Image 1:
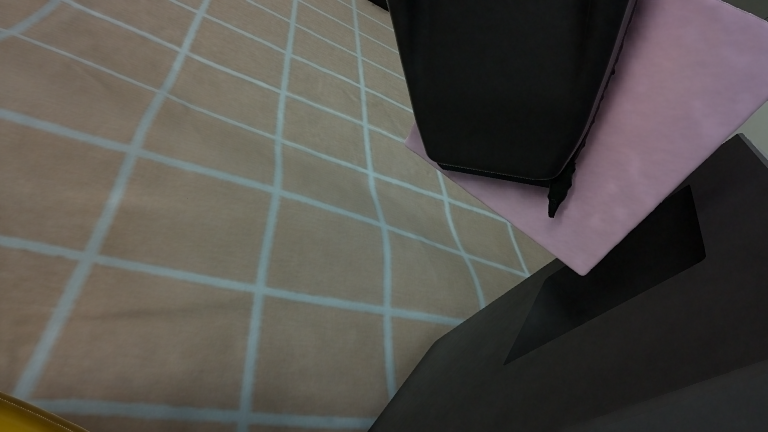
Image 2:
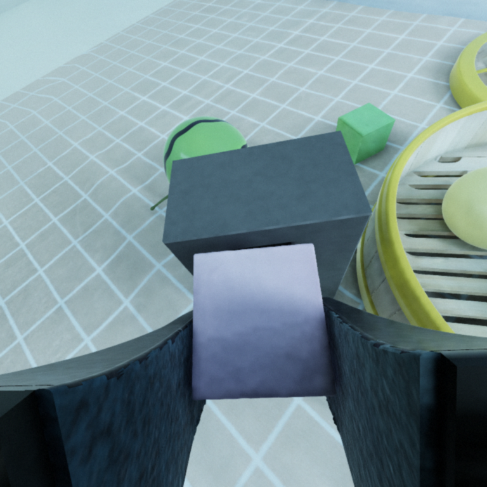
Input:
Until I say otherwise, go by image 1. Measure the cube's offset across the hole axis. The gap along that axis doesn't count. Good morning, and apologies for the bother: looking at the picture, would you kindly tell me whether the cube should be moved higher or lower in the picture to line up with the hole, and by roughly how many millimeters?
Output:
Lower, by 23.5 mm
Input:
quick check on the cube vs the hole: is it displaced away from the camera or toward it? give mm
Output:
toward the camera, 8.6 mm
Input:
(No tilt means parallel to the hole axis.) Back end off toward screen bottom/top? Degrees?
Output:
Toward screen bottom, 9°
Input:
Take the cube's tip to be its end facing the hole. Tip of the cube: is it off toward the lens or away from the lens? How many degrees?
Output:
Toward the lens, 5°
